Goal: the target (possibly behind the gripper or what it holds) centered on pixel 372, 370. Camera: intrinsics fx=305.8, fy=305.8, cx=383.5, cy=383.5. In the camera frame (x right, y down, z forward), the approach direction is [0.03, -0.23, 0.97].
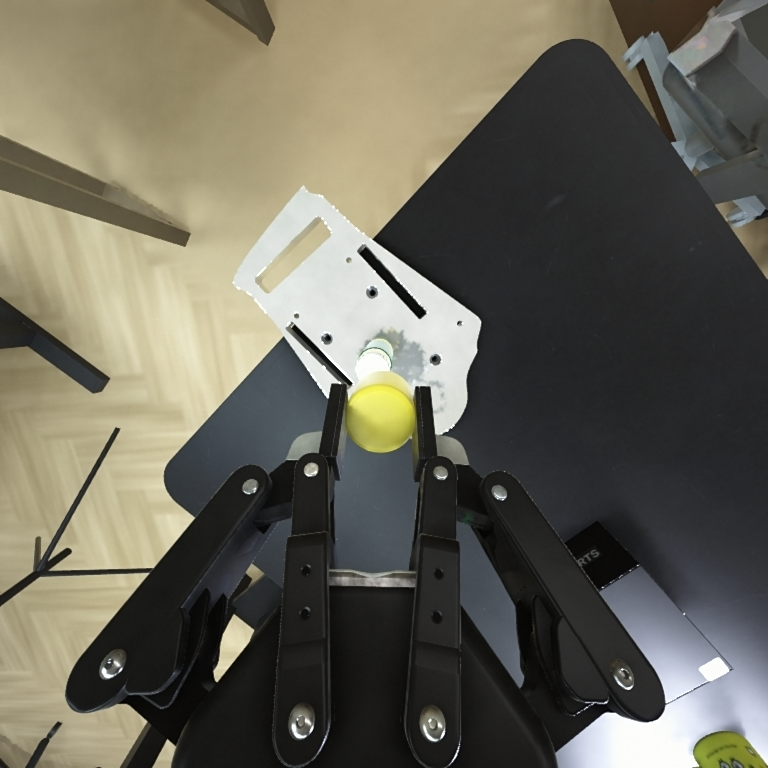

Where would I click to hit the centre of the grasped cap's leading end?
(382, 400)
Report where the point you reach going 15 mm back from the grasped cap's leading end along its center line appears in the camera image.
(381, 409)
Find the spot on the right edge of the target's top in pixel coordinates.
(388, 370)
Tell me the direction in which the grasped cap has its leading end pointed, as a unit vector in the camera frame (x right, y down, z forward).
[0.03, -0.24, 0.97]
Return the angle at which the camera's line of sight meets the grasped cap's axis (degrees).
17
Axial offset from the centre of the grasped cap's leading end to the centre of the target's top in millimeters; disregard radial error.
Hard to tell when looking along the axis: probably 57 to 81 mm. A side view would settle it.
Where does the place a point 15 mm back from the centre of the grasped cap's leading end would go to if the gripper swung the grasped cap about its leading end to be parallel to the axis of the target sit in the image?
(381, 409)
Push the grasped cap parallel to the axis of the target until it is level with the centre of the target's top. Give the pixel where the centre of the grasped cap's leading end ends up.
(386, 371)
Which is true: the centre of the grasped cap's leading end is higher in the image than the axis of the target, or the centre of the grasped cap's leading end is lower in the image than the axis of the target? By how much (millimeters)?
1 mm lower
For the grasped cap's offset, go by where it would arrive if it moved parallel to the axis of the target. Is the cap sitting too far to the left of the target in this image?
No
